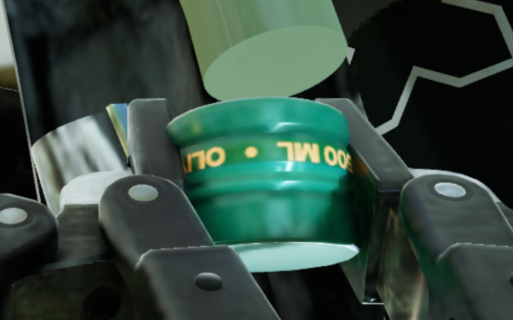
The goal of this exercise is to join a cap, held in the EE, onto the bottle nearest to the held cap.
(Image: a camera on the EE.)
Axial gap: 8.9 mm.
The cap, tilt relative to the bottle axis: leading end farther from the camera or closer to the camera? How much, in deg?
7° closer
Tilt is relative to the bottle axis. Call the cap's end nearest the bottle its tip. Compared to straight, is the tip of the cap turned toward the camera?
Yes
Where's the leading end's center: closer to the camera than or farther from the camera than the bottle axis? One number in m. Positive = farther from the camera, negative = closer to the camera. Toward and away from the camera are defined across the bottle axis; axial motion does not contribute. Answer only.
0.0013
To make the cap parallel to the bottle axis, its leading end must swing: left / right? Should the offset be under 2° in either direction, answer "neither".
Left
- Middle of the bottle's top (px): (275, 67)
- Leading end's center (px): (253, 124)
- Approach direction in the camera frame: [-0.15, -0.86, 0.48]
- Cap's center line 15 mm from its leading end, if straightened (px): (276, 204)
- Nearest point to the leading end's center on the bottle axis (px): (288, 111)
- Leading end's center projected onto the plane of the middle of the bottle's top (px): (240, 81)
